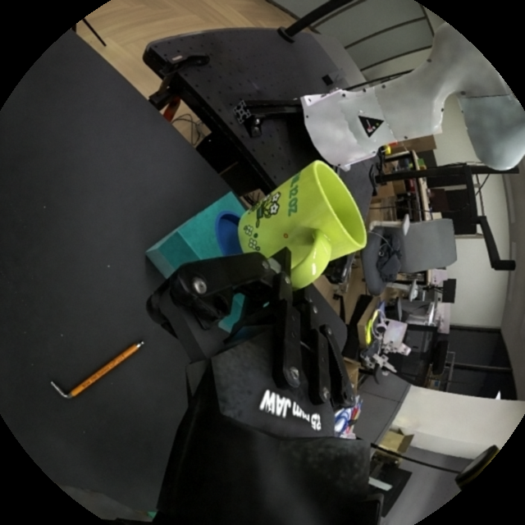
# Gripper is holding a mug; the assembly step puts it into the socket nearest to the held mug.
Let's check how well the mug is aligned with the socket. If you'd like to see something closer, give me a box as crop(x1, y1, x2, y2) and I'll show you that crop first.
crop(180, 160, 380, 360)
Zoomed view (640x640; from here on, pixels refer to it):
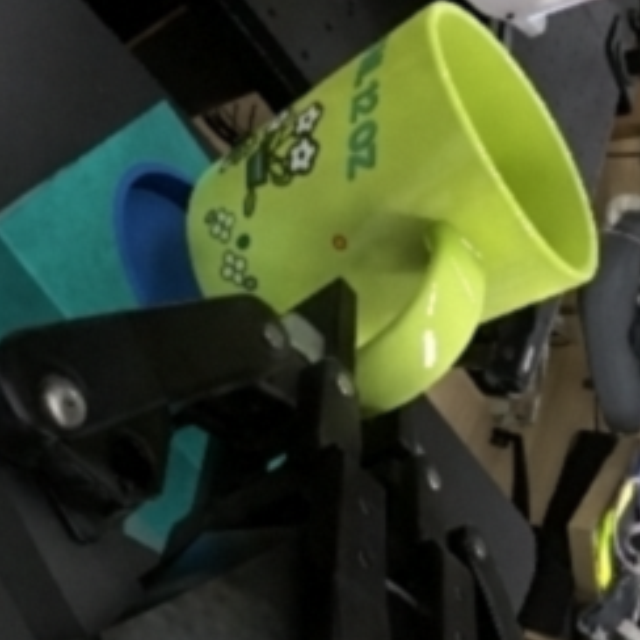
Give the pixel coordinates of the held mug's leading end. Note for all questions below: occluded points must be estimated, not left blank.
(282, 267)
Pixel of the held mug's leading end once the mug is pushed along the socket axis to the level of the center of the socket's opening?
(227, 297)
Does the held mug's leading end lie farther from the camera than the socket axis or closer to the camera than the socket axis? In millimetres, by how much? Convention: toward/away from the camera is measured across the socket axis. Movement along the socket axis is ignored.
4.8 mm farther
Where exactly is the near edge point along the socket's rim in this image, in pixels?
(150, 309)
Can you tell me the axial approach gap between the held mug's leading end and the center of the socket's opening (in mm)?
23.8
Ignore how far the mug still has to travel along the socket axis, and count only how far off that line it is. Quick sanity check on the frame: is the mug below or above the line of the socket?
Below
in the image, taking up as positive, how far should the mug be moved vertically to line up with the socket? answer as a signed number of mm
+9.0 mm
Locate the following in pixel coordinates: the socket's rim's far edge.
(252, 256)
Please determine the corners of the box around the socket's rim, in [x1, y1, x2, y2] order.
[122, 172, 281, 393]
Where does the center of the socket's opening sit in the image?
(210, 278)
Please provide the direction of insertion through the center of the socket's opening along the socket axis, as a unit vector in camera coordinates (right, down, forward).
[-0.81, 0.41, 0.42]
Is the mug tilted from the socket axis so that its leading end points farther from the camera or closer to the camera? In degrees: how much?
16.6 deg farther
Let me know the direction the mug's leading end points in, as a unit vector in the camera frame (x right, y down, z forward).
[-0.67, 0.33, 0.66]
